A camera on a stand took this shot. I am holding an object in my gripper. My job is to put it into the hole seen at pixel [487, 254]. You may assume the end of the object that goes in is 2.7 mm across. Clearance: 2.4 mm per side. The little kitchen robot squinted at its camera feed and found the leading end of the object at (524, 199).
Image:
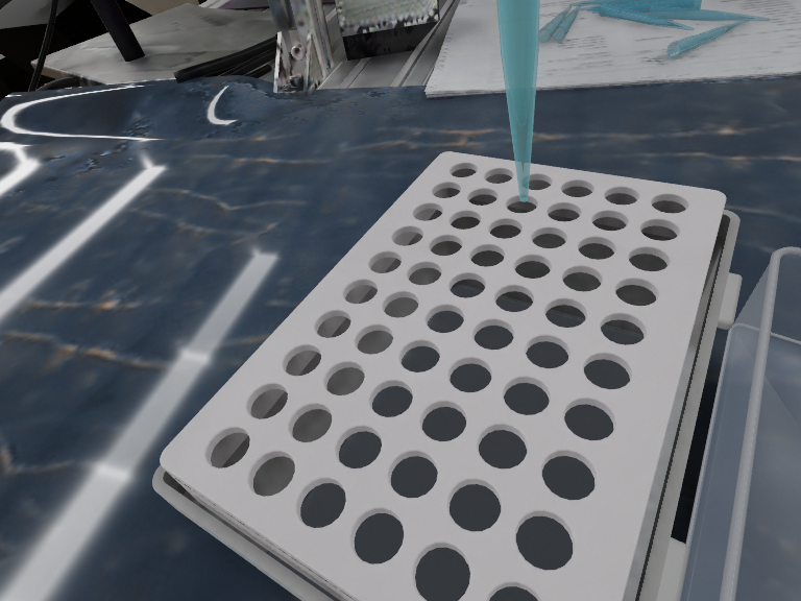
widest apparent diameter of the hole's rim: 35 px
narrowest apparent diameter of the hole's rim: 22 px
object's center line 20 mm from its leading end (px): (521, 112)
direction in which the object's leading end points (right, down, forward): [0.21, 0.65, 0.73]
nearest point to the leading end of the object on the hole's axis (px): (485, 212)
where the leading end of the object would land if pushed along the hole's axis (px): (522, 242)
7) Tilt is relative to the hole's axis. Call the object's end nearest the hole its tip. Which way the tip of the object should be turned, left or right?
It should be turned to the left.
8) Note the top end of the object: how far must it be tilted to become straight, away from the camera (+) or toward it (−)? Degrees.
3.9°
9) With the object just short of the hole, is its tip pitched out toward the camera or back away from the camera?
Back away from the camera
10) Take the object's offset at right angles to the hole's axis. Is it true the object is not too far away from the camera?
No
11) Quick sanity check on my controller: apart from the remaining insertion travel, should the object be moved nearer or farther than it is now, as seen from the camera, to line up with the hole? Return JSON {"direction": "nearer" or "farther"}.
{"direction": "nearer"}
